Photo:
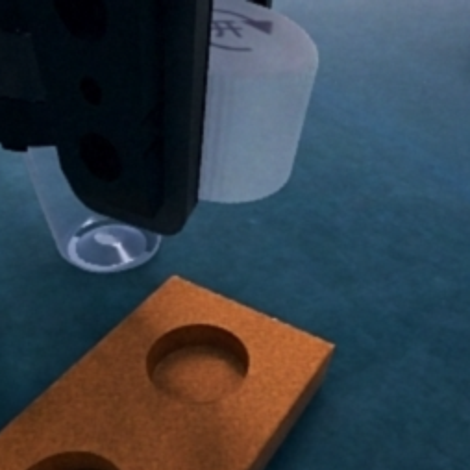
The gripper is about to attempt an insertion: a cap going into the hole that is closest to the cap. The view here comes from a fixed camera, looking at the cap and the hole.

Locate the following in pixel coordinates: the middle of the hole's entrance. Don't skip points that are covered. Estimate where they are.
(197, 360)

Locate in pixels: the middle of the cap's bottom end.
(213, 154)

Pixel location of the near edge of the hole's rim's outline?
(199, 402)

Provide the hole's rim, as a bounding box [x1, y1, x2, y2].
[145, 324, 249, 402]

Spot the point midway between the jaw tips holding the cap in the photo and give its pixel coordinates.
(172, 125)

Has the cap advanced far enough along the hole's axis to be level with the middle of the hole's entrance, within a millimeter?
No

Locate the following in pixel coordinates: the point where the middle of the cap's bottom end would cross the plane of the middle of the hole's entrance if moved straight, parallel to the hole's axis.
(218, 375)

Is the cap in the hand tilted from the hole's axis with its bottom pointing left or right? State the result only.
Left

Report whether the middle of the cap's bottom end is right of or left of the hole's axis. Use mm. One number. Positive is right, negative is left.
7.1

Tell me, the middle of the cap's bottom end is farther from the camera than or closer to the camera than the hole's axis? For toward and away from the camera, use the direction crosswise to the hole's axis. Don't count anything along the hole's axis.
Closer
